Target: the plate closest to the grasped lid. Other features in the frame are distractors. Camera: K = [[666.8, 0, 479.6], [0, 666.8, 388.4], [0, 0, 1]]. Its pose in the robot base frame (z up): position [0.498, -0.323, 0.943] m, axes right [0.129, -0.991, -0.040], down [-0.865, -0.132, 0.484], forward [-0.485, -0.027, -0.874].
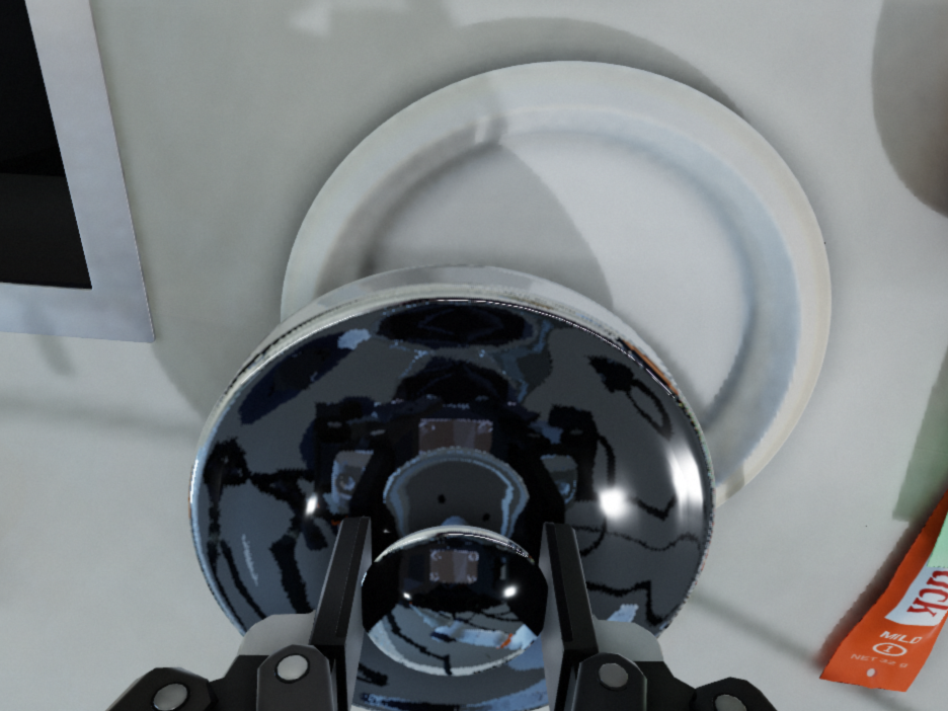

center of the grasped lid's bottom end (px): (455, 501)
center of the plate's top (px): (546, 361)
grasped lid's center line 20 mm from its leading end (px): (455, 548)
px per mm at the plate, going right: 3.6
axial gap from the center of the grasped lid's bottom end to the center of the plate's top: 26.2 mm
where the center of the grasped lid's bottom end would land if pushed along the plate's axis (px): (461, 446)
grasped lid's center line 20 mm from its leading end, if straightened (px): (449, 553)
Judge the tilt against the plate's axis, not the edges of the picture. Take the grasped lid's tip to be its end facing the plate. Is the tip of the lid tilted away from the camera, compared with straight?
Yes
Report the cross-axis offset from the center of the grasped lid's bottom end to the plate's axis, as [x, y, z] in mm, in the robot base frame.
[32.0, -20.1, 0.0]
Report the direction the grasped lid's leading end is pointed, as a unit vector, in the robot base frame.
[-0.08, 0.06, -1.00]
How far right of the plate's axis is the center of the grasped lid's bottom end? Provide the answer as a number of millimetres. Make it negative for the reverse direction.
-23.9
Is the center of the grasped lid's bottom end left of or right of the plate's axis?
left
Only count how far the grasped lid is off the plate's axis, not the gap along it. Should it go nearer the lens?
Yes
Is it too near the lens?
No
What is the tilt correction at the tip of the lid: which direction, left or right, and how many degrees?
Right, 4°
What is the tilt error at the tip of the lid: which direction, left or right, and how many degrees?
Left, 4°
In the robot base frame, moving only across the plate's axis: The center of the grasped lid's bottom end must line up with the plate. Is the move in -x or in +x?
+x
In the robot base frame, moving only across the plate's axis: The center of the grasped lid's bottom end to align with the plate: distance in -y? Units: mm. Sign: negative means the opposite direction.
20.1
